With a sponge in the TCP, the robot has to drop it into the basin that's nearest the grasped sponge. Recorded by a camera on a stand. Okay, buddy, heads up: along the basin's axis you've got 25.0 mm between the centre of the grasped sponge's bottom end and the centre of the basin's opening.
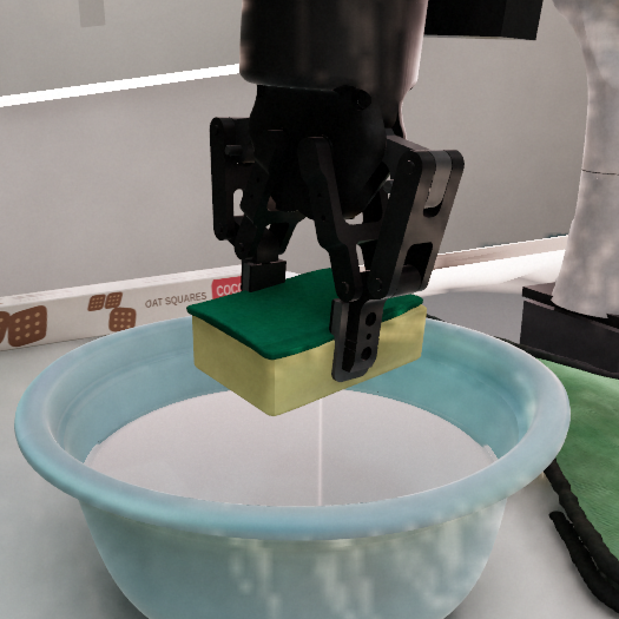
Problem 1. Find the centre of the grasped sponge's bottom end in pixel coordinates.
[306, 362]
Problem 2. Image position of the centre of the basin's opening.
[288, 414]
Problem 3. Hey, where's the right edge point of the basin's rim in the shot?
[513, 414]
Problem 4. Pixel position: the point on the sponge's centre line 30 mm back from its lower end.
[308, 305]
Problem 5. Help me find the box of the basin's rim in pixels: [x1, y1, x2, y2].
[63, 344, 516, 537]
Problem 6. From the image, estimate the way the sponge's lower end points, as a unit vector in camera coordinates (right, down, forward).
[0.01, 0.90, 0.44]
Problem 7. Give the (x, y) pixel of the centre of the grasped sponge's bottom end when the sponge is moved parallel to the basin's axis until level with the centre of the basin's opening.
[306, 409]
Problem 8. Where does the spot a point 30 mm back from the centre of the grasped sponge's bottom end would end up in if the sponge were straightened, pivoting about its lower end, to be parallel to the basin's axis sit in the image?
[306, 303]
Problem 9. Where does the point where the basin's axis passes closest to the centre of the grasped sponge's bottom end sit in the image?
[288, 367]
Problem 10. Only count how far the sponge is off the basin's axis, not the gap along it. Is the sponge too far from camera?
Yes
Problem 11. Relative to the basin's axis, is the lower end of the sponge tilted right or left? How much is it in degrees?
Left, 1 degree
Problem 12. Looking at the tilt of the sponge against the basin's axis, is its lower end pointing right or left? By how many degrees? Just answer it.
Left, 1 degree
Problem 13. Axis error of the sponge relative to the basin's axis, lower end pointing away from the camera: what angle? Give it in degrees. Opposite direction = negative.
6
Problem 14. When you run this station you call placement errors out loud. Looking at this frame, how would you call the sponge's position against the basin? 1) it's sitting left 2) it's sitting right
2
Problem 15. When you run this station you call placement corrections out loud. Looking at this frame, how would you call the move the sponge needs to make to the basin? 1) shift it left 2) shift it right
1
